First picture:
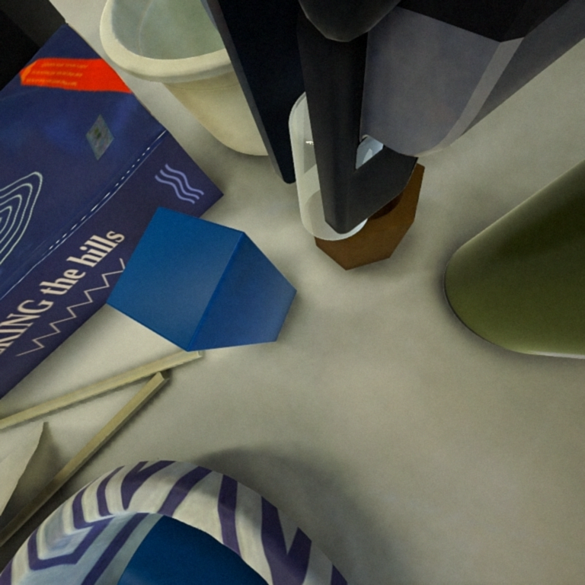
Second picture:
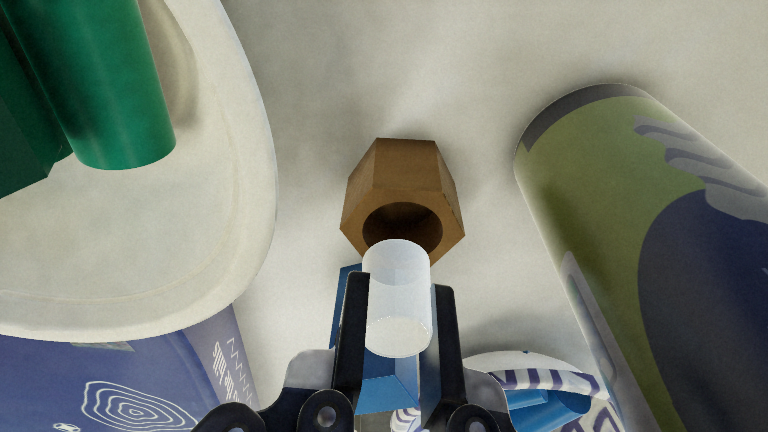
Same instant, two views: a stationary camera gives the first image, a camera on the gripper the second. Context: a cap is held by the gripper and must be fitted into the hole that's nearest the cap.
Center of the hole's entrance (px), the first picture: x=363, y=188
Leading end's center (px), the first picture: x=333, y=211
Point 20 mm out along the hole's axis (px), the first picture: x=373, y=132
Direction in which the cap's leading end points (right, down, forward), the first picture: [0.18, 0.27, 0.95]
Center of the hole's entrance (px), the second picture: x=402, y=233
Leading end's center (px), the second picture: x=395, y=264
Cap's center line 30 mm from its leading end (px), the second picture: x=396, y=334
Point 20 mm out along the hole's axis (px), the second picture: x=403, y=278
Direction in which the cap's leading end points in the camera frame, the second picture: [0.02, -0.60, 0.80]
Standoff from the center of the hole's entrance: 1.4 mm
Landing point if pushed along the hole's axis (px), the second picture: x=395, y=261
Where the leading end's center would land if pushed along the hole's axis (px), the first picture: x=333, y=213
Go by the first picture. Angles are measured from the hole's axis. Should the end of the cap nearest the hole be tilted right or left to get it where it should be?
right
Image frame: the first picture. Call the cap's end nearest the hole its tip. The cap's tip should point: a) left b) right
b
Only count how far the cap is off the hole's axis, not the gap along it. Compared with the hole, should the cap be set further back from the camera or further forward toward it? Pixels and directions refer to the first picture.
Further back
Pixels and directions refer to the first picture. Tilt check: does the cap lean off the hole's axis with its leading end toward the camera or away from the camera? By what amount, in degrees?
Toward, 2.7°
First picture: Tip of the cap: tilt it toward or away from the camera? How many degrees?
Away, 2.7°
